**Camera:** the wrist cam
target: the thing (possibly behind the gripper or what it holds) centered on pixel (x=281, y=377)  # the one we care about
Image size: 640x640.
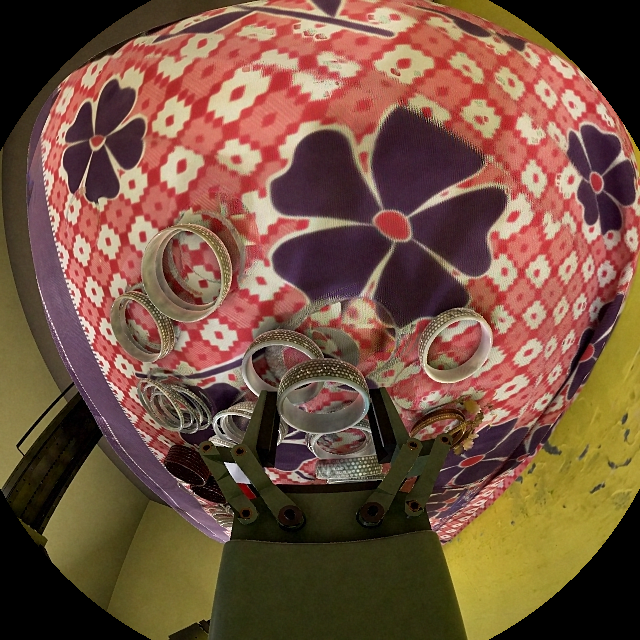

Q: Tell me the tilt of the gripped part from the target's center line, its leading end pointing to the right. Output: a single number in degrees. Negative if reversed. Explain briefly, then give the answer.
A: Leading end at x=322, y=390
10 mm back along its center line: x=323, y=400
If it were straight, that would be at x=322, y=399
The difference has a component of 1.1 px to the right
At about 1.4 px/mm, that's 1.1 / 1.4 = 0.8 mm
Its rear end leans asin(0.8 / 10) = 5° that way, so its leading end points to the left
Final answer: -5

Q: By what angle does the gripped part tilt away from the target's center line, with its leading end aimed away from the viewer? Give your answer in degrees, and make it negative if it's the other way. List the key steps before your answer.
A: Leading end at x=322, y=390
10 mm back along its center line: x=323, y=400
If it were straight, that would be at x=322, y=399
The difference has a component of 0.9 px away from the viewer
At about 1.0 px/mm, that's 0.9 / 1.0 = 0.9 mm
Its rear end leans asin(0.9 / 10) = 5° that way, so its leading end points toward the viewer
Final answer: -5

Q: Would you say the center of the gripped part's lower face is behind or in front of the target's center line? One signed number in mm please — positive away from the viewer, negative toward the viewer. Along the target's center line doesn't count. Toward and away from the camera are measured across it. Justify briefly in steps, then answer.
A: Leading end at x=322, y=390, target at x=281, y=377
Gap along the axis ≈ 5.6 mm
Pushed straight on, it lands at x=322, y=385
Its miss has a component of 1.4 px away from the viewer
Scale that way ≈ 1.0 px/mm
Offset = 1.4 / 1.0 = 1.4 mm
Final answer: 1.4

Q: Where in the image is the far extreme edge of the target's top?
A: x=279, y=406

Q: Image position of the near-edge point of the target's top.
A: x=285, y=341

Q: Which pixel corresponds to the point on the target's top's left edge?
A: x=240, y=369

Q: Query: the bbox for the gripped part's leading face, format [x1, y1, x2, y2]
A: [279, 356, 365, 415]

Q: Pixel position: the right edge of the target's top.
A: x=324, y=384

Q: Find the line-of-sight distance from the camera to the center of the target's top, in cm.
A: 19.0 cm

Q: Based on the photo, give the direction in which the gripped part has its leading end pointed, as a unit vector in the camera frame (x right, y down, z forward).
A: [-0.02, -0.52, 0.85]

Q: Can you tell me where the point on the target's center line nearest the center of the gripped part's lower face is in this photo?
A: x=280, y=382

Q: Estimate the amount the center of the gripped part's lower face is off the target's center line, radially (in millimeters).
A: 31.8 mm
